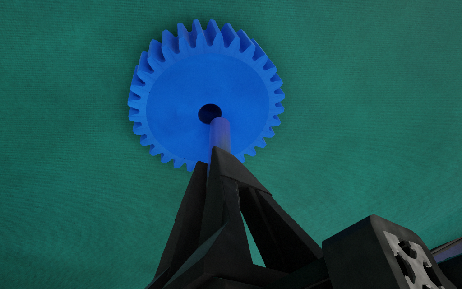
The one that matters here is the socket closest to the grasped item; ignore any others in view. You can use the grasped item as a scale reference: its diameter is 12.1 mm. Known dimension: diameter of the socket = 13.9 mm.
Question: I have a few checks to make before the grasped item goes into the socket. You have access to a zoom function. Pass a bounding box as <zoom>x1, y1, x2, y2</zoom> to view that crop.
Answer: <zoom>160, 80, 260, 180</zoom>
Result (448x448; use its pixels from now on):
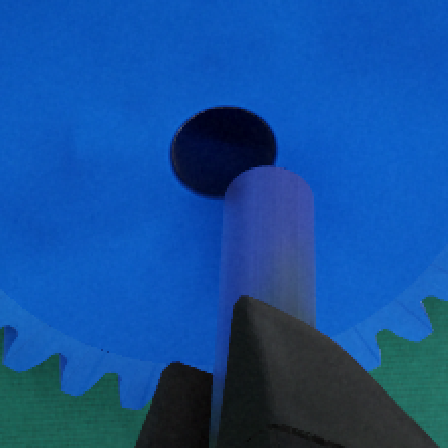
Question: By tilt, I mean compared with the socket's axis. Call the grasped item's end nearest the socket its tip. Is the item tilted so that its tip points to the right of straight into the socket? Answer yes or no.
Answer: yes
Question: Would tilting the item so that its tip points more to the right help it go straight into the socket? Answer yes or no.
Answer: no
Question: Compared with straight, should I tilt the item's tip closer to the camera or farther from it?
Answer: Farther from the camera.
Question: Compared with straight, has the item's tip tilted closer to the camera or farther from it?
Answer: Closer to the camera.
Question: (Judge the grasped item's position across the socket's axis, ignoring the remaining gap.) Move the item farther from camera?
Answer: No
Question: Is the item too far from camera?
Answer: Yes
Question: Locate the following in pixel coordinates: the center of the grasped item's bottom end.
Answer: (269, 199)
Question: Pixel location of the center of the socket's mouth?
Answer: (223, 153)
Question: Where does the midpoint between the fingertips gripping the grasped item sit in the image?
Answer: (267, 390)
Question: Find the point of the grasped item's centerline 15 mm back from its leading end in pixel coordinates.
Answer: (267, 275)
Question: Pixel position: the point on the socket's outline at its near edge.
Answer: (212, 110)
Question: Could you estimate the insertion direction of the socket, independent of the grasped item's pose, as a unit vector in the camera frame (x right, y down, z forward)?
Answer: [-0.17, -0.59, 0.79]
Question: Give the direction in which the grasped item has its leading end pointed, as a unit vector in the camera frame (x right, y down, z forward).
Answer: [-0.01, -0.69, 0.72]
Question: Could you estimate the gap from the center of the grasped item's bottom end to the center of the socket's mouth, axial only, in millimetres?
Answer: 9.3 mm
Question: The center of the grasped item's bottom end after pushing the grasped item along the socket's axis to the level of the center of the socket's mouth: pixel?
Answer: (260, 164)
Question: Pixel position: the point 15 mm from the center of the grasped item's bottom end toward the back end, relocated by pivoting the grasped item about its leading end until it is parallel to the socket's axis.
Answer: (286, 263)
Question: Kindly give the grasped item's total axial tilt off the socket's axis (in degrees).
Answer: 11.4°
